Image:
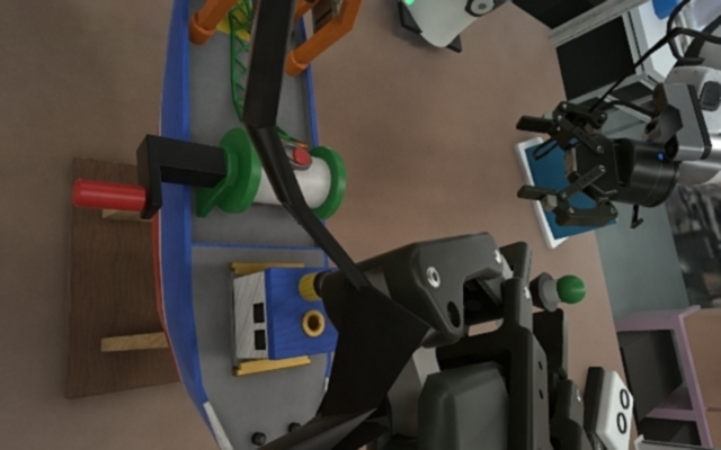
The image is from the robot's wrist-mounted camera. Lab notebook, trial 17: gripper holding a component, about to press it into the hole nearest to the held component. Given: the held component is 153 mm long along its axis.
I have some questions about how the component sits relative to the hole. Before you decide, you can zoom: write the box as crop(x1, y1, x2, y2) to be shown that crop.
crop(260, 250, 380, 370)
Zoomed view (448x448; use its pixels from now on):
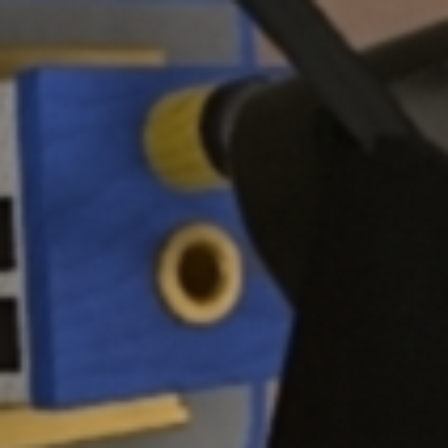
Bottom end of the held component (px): (262, 255)
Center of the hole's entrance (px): (202, 272)
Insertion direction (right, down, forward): [-0.67, 0.21, 0.71]
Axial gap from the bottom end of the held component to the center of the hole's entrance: 10 mm
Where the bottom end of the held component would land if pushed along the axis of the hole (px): (222, 259)
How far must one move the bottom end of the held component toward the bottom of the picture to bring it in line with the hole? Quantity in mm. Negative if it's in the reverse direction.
2
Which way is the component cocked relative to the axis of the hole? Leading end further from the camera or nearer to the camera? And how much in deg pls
Hard to tell from this view: somewhere between 23.0° nearer and 11.0° further. A closer look or another angle would help.
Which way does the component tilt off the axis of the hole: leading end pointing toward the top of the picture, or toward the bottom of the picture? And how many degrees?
Unclear from this view: somewhere between 21.0° up and 14.0° down. I'd look again from closer, or from another side.
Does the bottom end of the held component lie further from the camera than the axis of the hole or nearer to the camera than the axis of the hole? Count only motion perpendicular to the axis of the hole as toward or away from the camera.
Further
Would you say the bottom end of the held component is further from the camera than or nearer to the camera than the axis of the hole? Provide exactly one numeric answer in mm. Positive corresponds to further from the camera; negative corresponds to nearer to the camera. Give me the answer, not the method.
4
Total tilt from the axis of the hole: 0.7°
